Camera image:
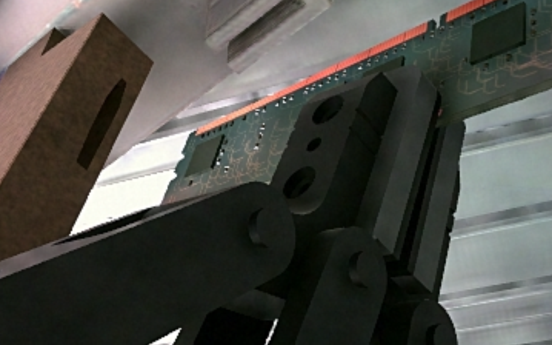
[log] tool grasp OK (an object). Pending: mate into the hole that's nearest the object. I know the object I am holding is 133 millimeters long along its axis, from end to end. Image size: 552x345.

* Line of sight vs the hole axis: 44°
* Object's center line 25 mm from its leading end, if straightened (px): (247, 145)

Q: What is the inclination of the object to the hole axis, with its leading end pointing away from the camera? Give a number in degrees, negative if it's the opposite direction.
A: 1
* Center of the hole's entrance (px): (103, 120)

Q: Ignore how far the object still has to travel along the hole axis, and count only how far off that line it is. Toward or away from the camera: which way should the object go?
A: Toward the camera

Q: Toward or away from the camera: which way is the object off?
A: Away from the camera
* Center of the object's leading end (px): (173, 177)
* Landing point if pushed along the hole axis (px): (143, 190)
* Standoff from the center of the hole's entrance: 11.8 mm
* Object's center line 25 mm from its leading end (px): (246, 147)
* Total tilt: 2°
